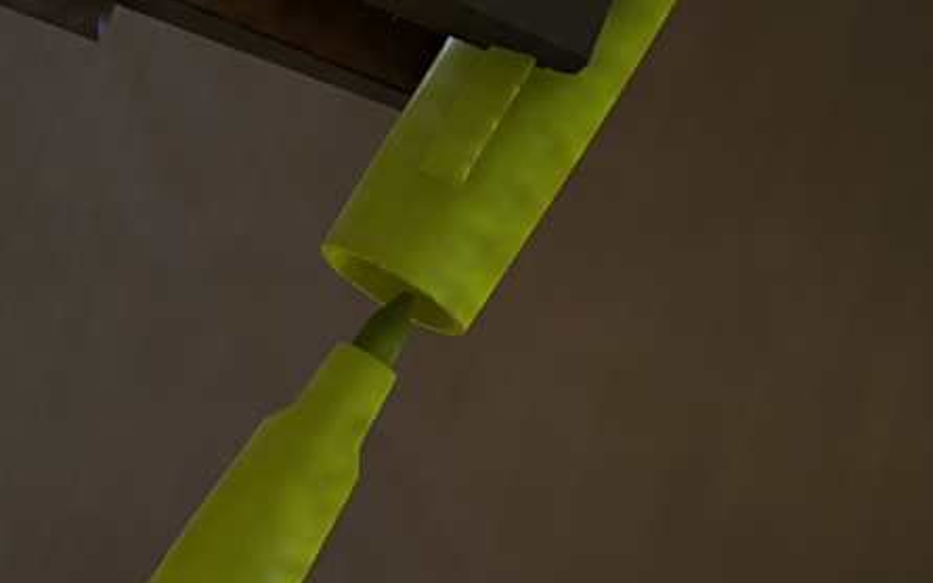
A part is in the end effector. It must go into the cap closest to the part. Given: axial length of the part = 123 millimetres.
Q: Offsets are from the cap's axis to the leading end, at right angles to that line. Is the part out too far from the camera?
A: No
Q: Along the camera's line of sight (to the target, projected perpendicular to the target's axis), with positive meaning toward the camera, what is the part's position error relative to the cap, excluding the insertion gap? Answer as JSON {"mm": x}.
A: {"mm": 3.5}
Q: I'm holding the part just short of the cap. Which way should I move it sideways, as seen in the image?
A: Left.
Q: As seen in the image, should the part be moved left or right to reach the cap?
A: Left
